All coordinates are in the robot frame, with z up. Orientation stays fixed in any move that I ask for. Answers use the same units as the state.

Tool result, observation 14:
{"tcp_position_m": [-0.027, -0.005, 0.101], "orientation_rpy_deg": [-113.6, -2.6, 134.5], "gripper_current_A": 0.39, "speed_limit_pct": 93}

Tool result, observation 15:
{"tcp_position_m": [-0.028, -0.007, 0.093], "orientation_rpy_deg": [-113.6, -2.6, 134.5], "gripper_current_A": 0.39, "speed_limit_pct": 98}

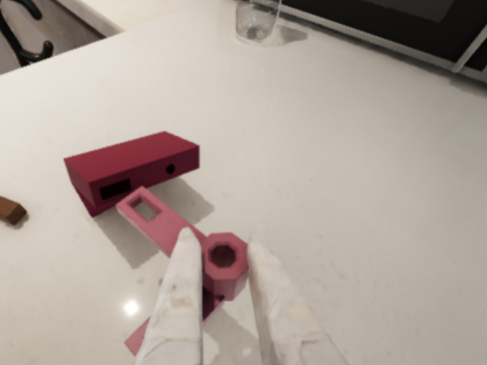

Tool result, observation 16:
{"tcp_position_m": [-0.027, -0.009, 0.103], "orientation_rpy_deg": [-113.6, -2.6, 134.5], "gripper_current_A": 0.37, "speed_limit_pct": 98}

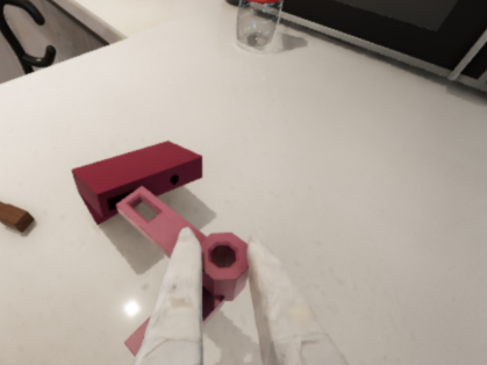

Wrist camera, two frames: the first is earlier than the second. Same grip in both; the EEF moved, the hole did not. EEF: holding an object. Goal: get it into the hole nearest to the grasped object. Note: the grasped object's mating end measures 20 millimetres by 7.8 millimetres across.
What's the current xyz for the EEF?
[-0.027, -0.009, 0.103]

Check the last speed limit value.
98%

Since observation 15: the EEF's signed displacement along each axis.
[0.001, -0.002, 0.010]
